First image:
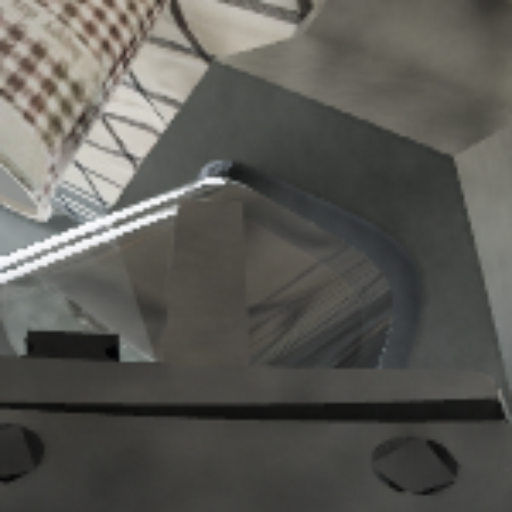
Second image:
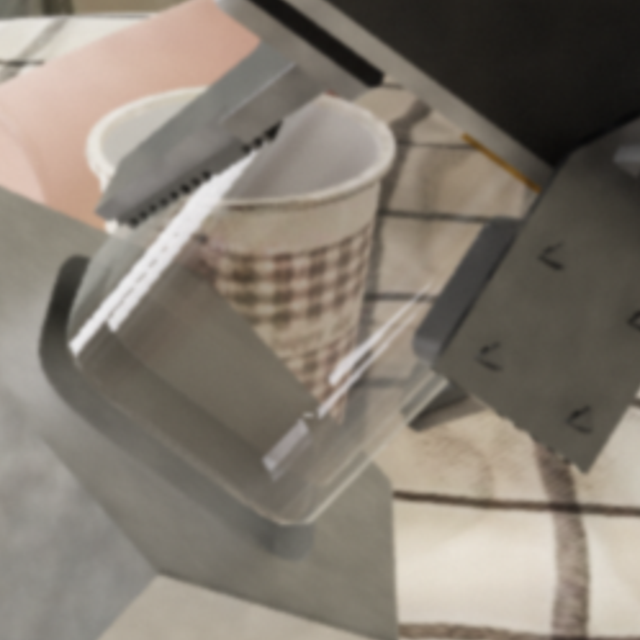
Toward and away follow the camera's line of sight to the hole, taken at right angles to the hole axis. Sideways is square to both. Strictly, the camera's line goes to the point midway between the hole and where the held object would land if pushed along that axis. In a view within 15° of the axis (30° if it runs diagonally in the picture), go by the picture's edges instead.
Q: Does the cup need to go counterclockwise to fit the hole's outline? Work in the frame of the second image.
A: Yes
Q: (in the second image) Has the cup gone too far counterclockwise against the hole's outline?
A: No
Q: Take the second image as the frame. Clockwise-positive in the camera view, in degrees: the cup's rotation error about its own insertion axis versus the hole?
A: 3.2°
